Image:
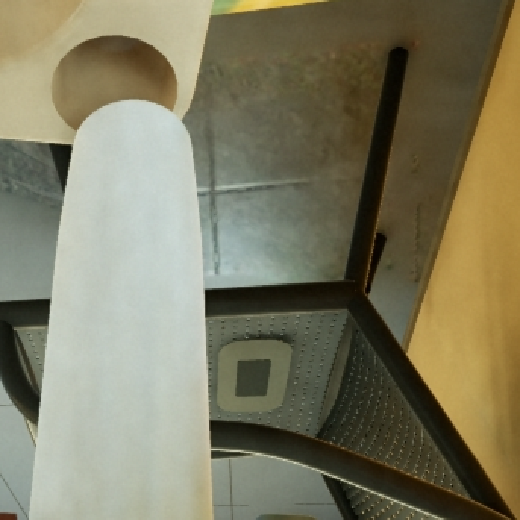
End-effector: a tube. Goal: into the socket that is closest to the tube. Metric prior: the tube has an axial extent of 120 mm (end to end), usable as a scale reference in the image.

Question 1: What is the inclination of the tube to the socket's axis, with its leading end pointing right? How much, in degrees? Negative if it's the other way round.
0
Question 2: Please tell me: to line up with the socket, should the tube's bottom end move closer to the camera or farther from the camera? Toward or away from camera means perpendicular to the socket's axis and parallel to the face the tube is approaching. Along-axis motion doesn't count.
Closer
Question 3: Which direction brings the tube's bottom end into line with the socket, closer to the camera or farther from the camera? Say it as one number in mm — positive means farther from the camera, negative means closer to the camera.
-3.1
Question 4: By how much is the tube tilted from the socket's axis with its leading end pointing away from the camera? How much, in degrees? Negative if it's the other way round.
7
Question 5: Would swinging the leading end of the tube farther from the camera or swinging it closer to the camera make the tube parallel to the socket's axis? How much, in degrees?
Closer, 7°
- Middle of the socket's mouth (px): x=114, y=91
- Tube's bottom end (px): x=132, y=151
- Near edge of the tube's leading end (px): x=135, y=97
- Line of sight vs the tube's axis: 37°
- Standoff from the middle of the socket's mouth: 7.0 mm
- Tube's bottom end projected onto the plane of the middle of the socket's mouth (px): x=133, y=111
